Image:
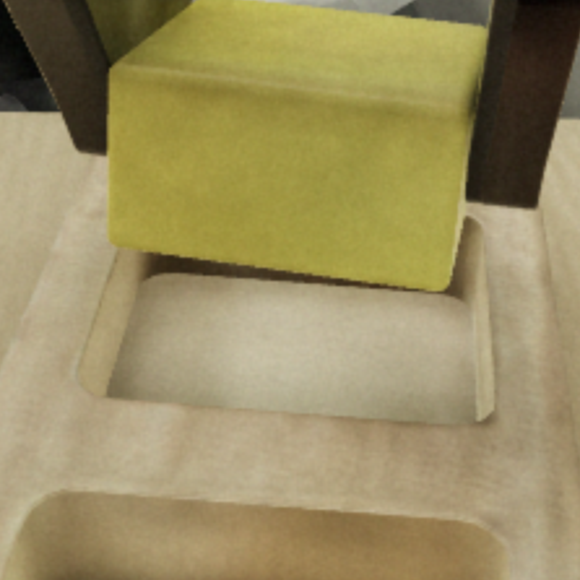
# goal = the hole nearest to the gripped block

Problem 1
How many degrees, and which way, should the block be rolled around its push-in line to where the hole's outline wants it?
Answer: 6.9° counterclockwise.

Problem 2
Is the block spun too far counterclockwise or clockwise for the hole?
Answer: Clockwise

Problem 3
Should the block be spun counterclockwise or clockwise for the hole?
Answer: Counterclockwise

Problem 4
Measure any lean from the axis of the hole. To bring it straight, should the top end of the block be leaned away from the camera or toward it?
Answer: Lean it 9.0 degrees toward the camera.
